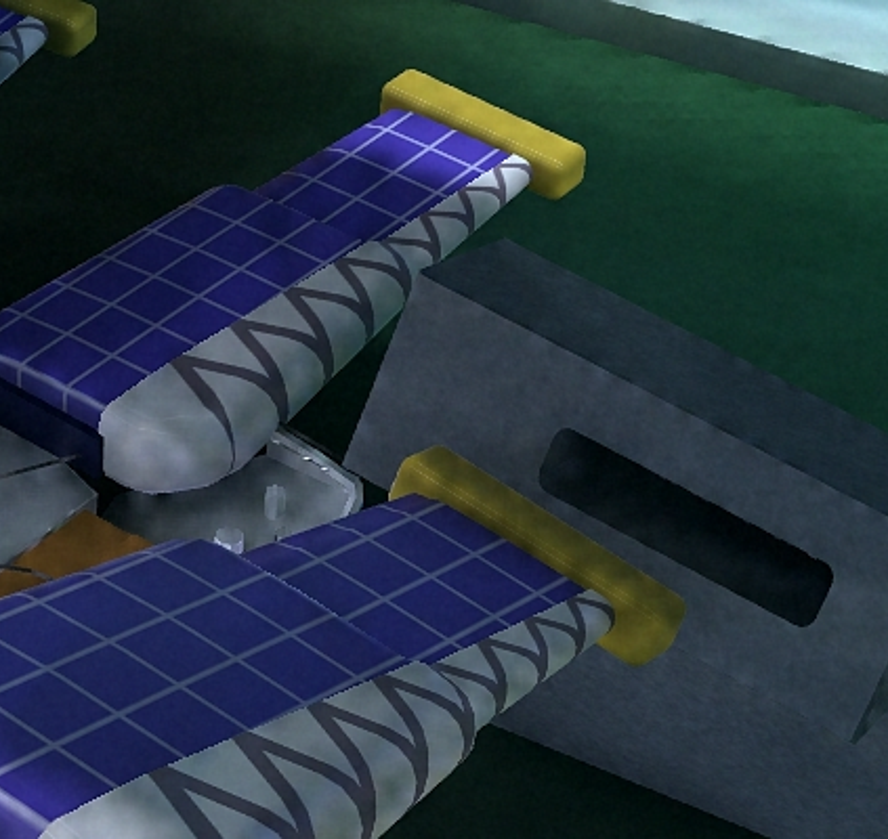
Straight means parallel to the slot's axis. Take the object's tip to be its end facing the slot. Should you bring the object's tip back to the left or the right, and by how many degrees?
The left, 6°

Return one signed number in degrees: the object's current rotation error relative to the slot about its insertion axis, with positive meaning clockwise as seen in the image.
2

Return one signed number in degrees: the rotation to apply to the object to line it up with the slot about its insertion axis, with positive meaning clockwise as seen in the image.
-2

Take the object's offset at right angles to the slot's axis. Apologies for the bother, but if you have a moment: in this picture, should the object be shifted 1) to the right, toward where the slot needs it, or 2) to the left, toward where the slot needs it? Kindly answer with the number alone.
1

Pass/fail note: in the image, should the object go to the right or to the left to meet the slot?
To the right

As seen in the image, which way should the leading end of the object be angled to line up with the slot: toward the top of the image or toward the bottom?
bottom

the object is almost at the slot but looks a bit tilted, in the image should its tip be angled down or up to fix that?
its tip should be angled down.
